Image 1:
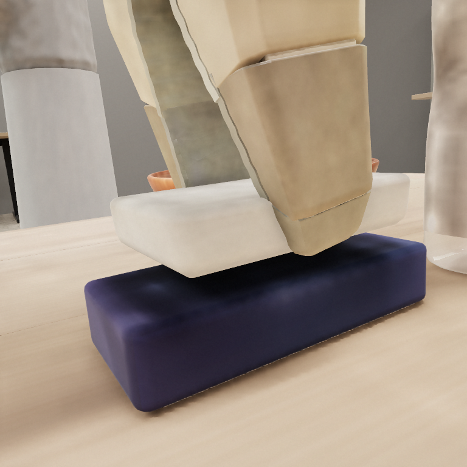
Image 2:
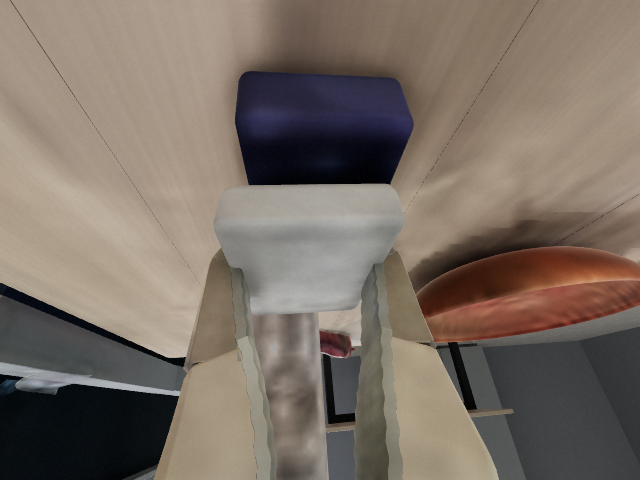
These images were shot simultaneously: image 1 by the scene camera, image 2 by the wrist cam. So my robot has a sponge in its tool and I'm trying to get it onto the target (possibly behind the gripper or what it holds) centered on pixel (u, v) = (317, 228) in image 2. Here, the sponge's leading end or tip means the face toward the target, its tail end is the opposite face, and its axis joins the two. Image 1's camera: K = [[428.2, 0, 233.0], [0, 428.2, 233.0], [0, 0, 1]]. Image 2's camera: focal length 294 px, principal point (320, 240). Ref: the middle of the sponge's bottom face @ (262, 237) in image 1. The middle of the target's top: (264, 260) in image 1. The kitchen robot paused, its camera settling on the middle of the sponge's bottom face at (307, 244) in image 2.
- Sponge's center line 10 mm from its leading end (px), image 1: (260, 211)
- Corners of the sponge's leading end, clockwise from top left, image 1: (125, 248), (303, 212), (401, 226), (190, 283)
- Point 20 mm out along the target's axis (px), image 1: (261, 211)
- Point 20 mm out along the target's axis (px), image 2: (320, 263)
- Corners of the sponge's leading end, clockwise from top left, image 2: (229, 182), (388, 179), (349, 277), (258, 282)
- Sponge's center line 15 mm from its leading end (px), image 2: (309, 272)
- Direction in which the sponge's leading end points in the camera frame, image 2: [-0.08, -0.86, 0.50]
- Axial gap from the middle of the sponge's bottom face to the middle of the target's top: 11 mm
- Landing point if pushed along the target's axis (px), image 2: (306, 224)
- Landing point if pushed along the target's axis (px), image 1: (264, 266)
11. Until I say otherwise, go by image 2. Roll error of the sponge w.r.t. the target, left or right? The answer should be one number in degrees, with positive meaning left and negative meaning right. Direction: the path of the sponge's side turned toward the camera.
0
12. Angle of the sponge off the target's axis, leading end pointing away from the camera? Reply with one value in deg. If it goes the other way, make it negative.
1
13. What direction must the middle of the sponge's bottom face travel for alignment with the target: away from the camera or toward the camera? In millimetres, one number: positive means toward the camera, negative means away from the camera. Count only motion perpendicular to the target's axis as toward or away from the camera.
-5
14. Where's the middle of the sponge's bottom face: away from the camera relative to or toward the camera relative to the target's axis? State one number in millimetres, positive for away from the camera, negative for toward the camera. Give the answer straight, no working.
-5
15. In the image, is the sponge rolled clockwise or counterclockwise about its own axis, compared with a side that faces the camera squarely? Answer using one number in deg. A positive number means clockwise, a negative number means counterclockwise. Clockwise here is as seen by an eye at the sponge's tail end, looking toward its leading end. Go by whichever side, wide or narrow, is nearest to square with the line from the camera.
4
